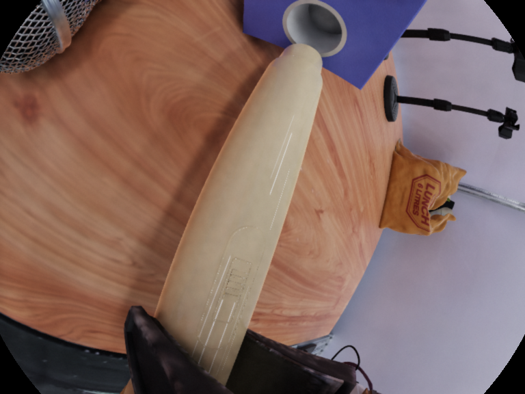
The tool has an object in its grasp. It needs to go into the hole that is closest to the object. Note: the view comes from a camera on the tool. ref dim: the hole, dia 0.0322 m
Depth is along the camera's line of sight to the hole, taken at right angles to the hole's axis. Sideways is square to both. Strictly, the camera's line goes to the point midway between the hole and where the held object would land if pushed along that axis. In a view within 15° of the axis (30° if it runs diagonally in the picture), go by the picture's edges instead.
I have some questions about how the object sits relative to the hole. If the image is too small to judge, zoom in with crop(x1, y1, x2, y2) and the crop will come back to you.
crop(160, 0, 460, 300)
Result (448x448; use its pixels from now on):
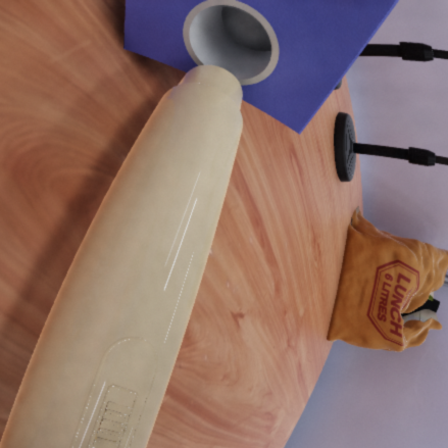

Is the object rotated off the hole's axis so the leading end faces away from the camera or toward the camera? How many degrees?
Away, 7 degrees

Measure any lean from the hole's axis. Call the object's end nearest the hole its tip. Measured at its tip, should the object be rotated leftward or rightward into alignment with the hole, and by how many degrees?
Rightward, 9°

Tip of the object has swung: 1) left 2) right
1

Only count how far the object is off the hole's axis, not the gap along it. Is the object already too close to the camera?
No

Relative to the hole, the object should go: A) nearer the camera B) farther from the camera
A

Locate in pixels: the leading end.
(212,89)

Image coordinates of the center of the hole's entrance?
(229,43)

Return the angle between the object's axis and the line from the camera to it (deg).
34 degrees

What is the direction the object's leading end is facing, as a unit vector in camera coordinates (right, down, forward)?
[0.33, -0.90, 0.27]

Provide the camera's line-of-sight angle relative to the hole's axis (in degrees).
31 degrees

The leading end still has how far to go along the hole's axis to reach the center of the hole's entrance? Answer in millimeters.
3 mm

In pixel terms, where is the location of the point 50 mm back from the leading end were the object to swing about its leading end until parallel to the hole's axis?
(148,165)

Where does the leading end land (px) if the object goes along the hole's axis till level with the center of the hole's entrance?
(215,85)
